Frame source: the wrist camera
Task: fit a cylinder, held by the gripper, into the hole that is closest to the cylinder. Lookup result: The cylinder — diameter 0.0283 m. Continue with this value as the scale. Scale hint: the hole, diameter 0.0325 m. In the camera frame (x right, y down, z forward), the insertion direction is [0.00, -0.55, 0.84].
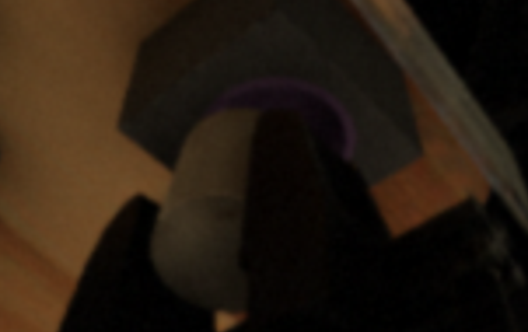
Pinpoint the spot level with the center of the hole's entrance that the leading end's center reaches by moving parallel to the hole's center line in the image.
x=247, y=131
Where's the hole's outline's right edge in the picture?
x=345, y=143
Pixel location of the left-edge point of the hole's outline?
x=207, y=141
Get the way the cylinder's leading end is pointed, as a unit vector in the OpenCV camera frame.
[0.10, -0.45, 0.89]
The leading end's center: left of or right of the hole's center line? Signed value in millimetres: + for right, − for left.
-6.8
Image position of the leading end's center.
x=246, y=162
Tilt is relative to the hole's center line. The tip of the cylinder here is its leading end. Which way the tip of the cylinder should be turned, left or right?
It should be turned to the left.
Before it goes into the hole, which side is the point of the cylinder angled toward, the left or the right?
It's angled toward the right.
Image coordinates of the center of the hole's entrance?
x=276, y=142
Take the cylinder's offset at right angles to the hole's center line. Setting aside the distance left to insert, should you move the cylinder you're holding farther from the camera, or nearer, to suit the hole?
Farther
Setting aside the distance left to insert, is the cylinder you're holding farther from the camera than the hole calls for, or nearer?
Nearer
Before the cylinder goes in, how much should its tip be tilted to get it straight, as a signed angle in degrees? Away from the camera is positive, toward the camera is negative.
-6°
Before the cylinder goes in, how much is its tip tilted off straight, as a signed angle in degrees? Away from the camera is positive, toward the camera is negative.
+6°
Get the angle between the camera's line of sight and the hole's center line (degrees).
40
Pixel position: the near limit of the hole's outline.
x=278, y=85
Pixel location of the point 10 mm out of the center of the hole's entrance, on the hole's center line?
x=276, y=171
